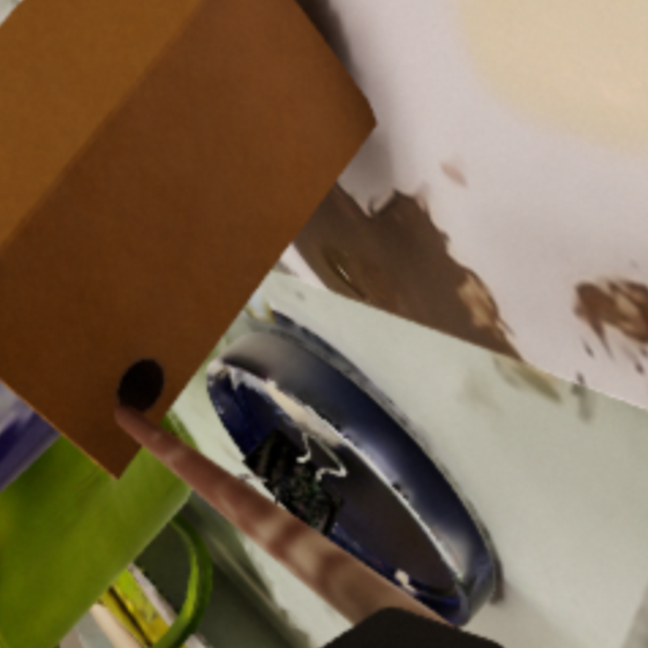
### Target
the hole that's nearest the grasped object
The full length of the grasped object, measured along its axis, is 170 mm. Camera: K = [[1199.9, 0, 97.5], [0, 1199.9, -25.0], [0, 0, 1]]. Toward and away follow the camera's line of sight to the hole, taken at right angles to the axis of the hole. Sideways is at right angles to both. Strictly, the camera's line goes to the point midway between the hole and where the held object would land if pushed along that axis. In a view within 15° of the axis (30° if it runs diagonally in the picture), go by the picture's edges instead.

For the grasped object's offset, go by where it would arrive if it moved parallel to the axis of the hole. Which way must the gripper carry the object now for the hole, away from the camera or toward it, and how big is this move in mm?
Away from the camera, 2 mm.
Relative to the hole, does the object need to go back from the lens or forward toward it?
Back from the lens, 2 mm.
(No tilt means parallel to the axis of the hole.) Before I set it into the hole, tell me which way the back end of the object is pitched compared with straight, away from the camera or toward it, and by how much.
Toward the camera by 11.5°
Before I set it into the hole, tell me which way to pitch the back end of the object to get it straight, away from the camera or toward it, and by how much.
Away from the camera by 11.5°
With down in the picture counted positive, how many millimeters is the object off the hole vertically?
5 mm
